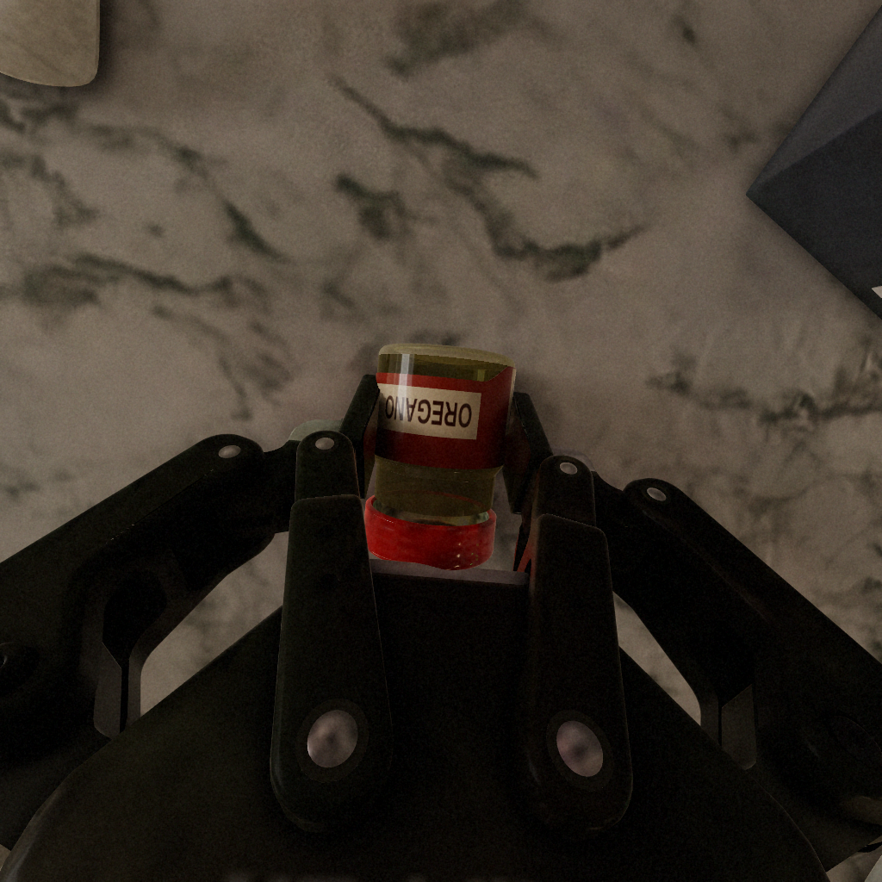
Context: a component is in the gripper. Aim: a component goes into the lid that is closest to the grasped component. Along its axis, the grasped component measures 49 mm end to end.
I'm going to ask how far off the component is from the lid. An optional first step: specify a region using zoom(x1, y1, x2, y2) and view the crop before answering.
zoom(240, 200, 560, 520)
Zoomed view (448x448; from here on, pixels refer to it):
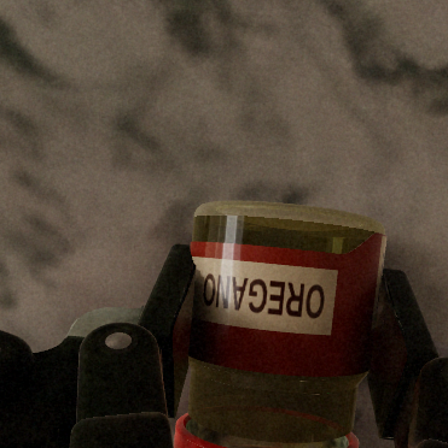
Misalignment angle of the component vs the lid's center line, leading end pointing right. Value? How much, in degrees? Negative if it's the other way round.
1
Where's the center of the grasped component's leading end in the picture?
x=271, y=415
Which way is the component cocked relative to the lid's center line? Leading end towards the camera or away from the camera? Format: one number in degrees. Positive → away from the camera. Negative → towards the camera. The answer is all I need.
1
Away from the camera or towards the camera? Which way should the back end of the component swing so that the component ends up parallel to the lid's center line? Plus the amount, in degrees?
Away, 1 deg
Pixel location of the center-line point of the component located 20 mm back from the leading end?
x=278, y=334
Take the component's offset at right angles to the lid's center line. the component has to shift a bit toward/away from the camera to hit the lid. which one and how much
toward, 2.1 mm
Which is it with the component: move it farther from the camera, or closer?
Move it closer to the camera, 2.1 mm.
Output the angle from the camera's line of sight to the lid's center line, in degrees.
74 deg
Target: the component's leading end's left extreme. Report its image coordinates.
x=189, y=407
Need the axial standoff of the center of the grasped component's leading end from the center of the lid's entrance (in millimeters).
2.5 mm
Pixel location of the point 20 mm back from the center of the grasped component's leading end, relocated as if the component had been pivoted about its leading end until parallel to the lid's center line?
x=279, y=334
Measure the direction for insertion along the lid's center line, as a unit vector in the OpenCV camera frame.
[-0.11, 0.99, 0.11]
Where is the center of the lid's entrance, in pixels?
x=268, y=427
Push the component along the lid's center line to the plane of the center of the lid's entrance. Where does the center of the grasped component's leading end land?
x=269, y=425
